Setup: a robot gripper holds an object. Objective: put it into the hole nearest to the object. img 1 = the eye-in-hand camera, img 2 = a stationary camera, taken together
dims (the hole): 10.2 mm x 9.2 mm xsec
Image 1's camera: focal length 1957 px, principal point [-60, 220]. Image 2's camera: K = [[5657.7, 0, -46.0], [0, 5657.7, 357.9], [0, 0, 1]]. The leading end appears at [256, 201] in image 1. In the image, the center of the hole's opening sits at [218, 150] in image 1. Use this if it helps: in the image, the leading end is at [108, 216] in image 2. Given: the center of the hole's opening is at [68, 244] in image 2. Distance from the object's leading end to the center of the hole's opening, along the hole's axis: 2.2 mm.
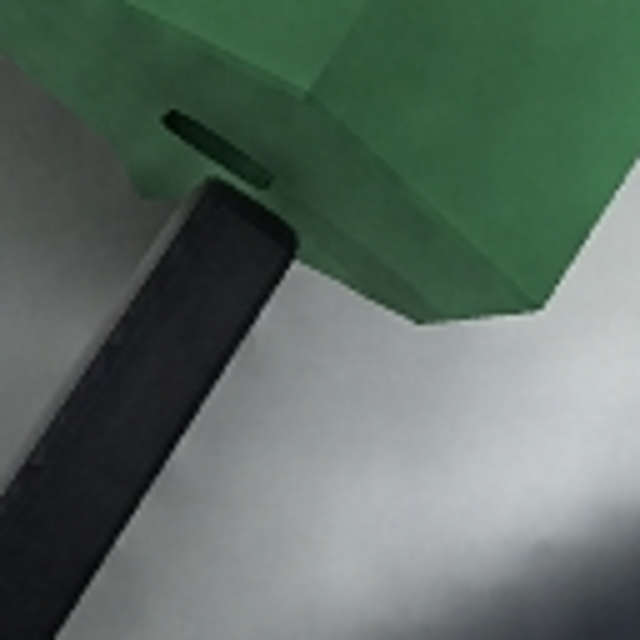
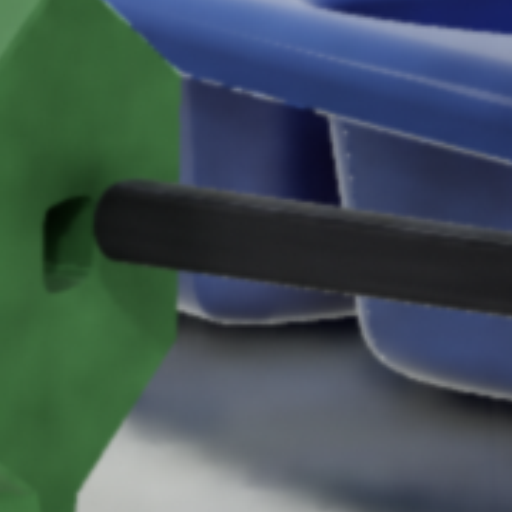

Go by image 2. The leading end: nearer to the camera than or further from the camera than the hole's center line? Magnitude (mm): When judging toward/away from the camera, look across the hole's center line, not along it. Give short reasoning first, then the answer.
Image 2: leading end at [108, 216], hole at [68, 244]
Image 1: leading end at [256, 201], hole at [218, 150]
Let g be the gap along the axis, d the offset away from image 2's camera, and s the offset downward in image 2
s ≈ -3.2 mm
In image 2 it looks 3.7 mm out along the axis: 0.88 g + 0.47 d = 3.7
In image 1 it looks 4.6 mm across the axis (right is positive): 0.95 d - 0.3 s = 4.6
Solving: g = 2.2 mm, d = 3.8 mm
=> Further, 3.8 mm
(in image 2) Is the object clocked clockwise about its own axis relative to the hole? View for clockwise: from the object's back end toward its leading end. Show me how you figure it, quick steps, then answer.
Across its leading end, its midline runs from [105, 254] to [112, 179]
Matched to the hole, that would run from [106, 253] to [110, 179]
So it's rolled about 6° clockwise
=> Yes
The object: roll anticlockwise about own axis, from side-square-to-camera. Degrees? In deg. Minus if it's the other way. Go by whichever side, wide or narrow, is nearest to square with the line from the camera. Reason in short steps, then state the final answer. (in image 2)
Across its leading end, its midline runs from [105, 254] to [112, 179]
Square to the camera, that would run from [102, 254] to [114, 179]
So it's rolled about 7° anticlockwise
=> 7
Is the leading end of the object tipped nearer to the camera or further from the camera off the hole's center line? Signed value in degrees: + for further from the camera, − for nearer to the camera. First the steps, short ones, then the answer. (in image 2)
If it were straight, the object would be seen about 62° from end-on
It's seen about 63° from end-on
Its back end leans 63 - 62 = 1° further from the camera, so its leading end points nearer to the camera
=> -1
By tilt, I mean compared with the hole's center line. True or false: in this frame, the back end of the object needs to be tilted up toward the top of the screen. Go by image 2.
True
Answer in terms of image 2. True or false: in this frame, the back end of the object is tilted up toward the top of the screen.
False
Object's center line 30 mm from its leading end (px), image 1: [43, 527]
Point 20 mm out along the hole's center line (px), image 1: [79, 362]
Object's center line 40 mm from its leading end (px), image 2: [475, 272]
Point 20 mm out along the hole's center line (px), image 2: [248, 264]
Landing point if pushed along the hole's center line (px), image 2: [89, 214]
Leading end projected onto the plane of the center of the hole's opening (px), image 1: [271, 178]
